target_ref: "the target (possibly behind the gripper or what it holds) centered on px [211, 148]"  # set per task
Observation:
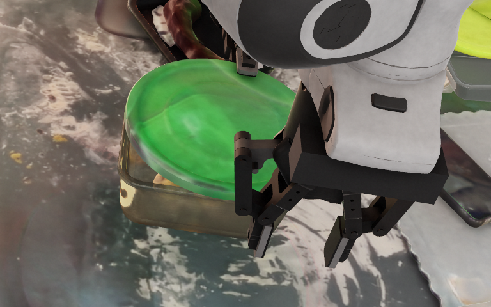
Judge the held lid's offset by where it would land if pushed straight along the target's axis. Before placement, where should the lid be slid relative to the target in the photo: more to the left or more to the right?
It should be slid more to the left.
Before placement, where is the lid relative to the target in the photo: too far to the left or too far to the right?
It's too far to the right.
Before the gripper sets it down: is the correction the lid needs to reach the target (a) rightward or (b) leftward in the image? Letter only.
b
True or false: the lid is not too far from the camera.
False
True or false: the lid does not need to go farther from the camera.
True
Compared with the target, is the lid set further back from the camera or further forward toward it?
Further back
